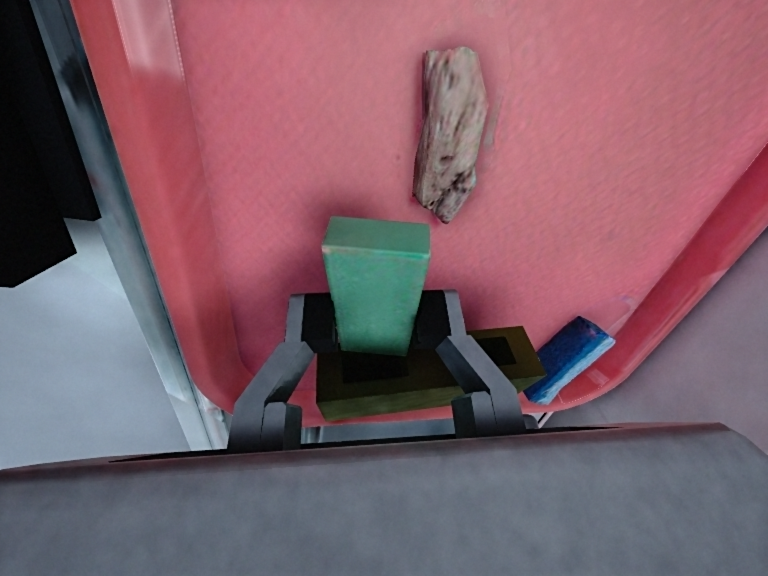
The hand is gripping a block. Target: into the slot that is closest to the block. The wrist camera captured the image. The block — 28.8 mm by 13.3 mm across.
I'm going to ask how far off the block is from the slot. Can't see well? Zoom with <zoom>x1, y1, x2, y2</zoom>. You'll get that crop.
<zoom>230, 200, 460, 430</zoom>
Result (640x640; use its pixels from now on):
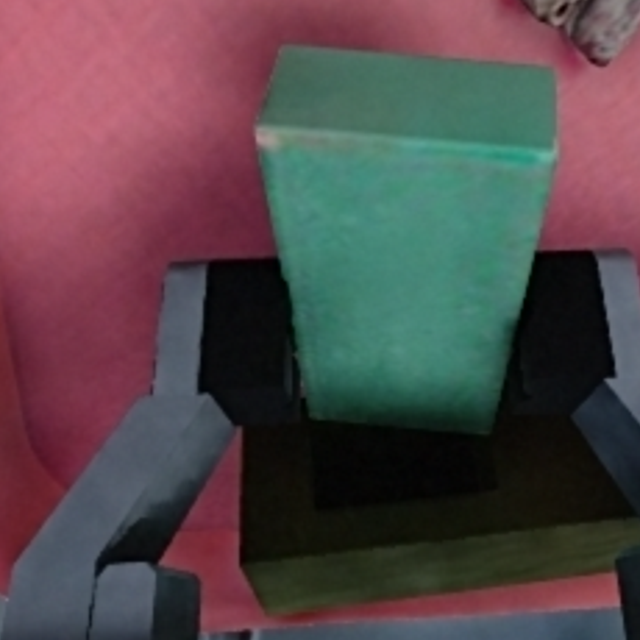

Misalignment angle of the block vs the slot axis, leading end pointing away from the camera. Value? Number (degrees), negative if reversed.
-1

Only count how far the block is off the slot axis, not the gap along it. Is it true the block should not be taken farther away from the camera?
Yes

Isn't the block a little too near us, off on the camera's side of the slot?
No

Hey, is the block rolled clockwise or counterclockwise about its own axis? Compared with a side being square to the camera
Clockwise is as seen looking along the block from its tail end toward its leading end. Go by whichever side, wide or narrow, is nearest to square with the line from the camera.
clockwise

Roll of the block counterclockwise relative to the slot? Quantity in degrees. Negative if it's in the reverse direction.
-12

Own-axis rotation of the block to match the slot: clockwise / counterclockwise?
counterclockwise

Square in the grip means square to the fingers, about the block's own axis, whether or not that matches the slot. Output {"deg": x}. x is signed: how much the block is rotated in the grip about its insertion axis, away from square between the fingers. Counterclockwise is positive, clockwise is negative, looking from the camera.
{"deg": -8}
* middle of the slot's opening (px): (400, 456)
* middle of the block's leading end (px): (403, 391)
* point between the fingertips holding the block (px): (402, 262)
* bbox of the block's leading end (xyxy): [308, 347, 493, 437]
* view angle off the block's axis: 27°
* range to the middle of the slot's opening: 12.8 cm
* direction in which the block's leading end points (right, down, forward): [-0.04, 0.62, 0.78]
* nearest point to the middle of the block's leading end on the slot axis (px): (402, 440)
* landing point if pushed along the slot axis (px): (402, 408)
